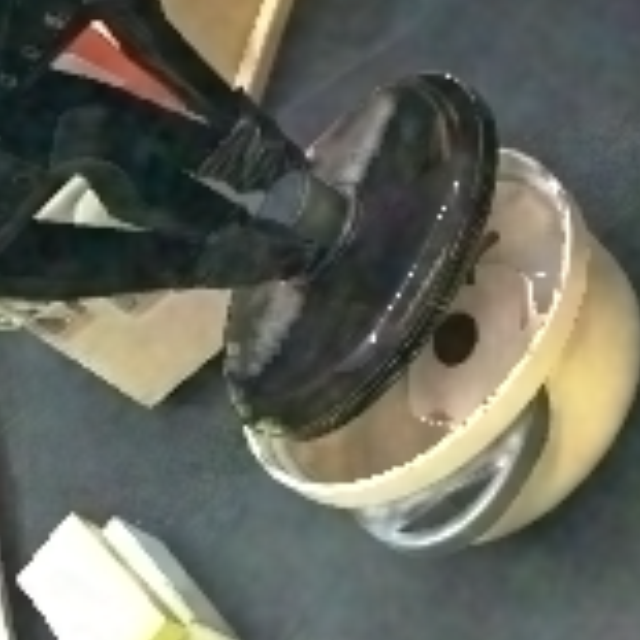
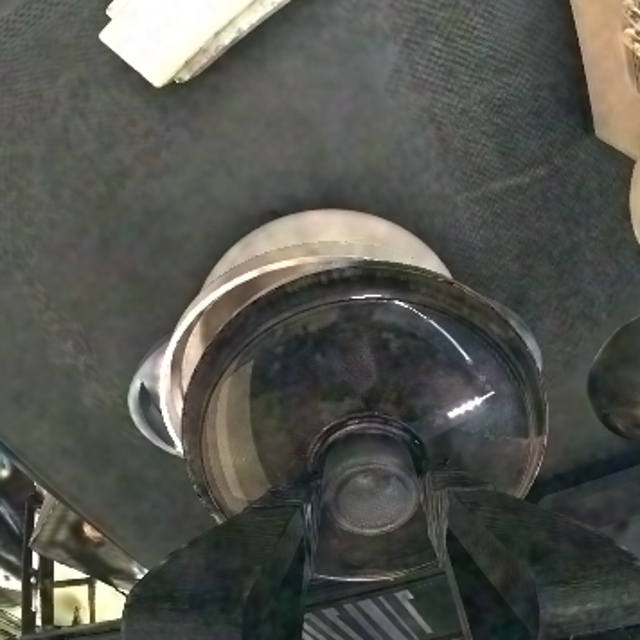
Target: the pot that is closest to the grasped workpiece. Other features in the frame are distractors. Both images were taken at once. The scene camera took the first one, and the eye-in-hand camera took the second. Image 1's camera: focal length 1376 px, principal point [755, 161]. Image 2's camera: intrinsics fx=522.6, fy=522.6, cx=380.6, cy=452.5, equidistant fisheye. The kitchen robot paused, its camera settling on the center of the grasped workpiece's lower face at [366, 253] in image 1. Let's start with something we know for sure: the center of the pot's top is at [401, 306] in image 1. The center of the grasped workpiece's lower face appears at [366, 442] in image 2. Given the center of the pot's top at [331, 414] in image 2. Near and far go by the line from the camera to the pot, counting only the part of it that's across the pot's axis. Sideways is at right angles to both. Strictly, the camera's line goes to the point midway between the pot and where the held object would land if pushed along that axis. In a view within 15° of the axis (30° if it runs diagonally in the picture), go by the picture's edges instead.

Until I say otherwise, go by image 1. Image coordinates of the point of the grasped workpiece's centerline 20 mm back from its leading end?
[308, 224]
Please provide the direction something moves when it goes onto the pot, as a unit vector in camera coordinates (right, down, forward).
[0.45, 0.59, 0.67]
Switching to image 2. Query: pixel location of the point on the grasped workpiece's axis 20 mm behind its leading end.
[370, 479]
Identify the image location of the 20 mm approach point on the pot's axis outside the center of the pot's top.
[332, 459]
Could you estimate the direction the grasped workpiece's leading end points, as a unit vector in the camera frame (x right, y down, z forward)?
[-0.08, -0.55, 0.83]
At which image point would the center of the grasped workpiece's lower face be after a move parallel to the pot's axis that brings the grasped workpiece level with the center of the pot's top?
[363, 410]
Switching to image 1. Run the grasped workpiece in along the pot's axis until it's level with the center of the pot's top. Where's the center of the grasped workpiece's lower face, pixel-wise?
[397, 280]
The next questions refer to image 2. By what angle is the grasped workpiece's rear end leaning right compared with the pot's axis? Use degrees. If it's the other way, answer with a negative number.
0
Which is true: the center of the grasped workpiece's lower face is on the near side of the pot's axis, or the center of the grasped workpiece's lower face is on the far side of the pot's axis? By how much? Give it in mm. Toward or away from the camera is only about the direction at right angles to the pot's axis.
Near side, 1 mm
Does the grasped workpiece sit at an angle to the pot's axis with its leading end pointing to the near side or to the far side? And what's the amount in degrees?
Far side, 14°
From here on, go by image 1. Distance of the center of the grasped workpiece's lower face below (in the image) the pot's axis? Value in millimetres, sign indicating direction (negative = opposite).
-5
